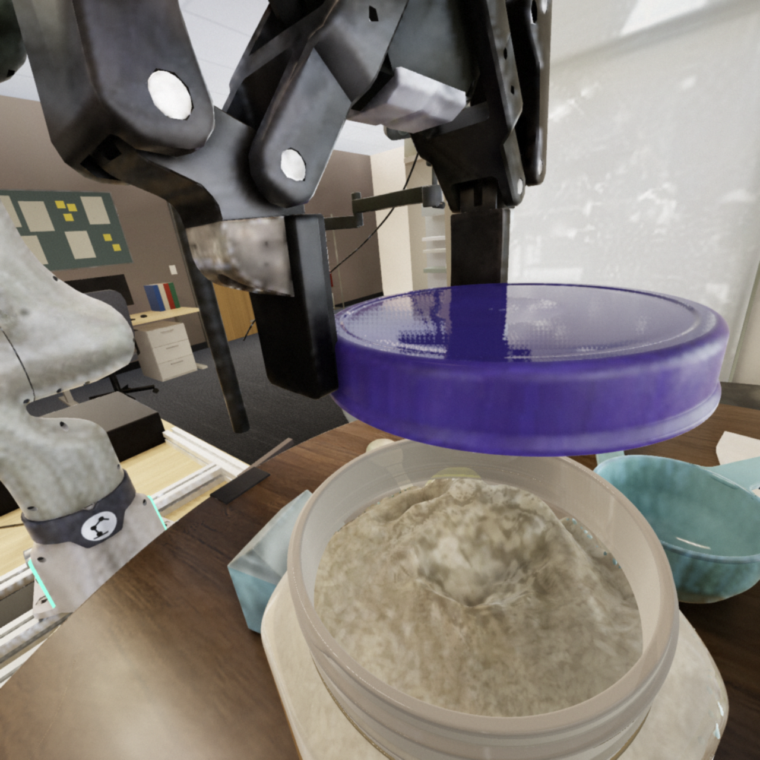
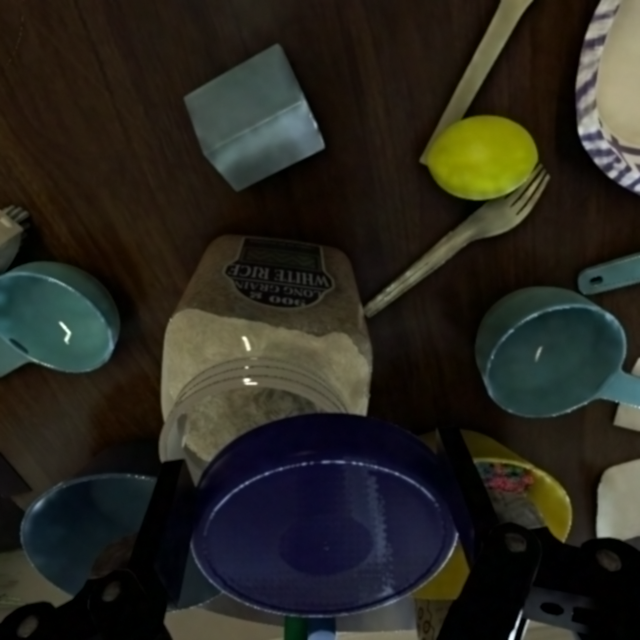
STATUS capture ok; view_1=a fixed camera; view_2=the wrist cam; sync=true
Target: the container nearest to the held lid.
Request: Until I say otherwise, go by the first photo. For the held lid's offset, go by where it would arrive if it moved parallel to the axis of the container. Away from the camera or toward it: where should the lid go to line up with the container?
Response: Toward it

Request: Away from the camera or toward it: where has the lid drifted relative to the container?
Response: Away from it

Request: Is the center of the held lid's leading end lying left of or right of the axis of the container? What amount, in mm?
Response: 8.1 mm right

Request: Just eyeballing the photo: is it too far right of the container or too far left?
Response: It's too far right.
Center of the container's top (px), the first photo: (461, 515)
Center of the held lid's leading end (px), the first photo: (493, 361)
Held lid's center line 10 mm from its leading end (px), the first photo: (495, 326)
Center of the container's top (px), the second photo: (259, 462)
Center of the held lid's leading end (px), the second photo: (323, 508)
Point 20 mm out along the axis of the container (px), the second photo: (255, 499)
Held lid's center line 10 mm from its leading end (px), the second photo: (324, 532)
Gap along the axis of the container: 32.0 mm
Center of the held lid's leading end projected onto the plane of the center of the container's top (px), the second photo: (320, 446)
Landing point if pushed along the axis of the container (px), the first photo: (491, 457)
